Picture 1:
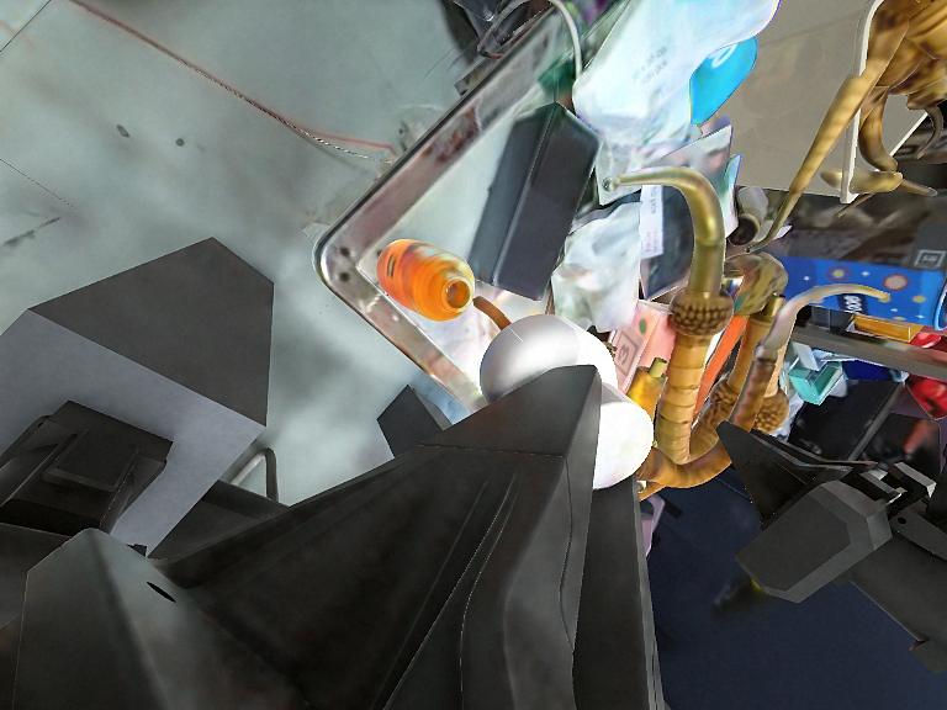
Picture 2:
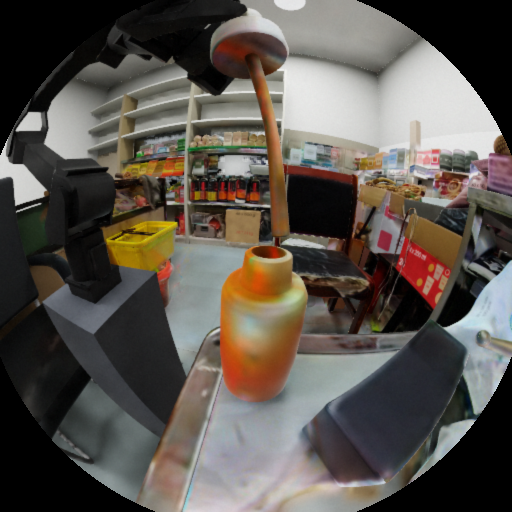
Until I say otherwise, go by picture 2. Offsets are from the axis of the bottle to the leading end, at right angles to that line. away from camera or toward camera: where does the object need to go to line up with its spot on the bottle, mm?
away from camera, 7.2 mm

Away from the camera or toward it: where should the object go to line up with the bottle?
Away from it

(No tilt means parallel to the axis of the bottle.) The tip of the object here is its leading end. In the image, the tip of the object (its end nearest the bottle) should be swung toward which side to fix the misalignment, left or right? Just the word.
left

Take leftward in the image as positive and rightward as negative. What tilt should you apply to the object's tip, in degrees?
12°

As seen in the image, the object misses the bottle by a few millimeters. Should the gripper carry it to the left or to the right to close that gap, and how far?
To the left, 4.3 mm

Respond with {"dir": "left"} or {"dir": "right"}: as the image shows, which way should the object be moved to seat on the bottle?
{"dir": "left"}

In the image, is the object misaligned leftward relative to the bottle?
No

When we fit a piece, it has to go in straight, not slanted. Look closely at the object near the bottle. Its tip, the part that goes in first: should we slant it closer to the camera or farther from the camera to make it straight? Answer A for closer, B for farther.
B

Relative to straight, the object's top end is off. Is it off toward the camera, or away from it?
away
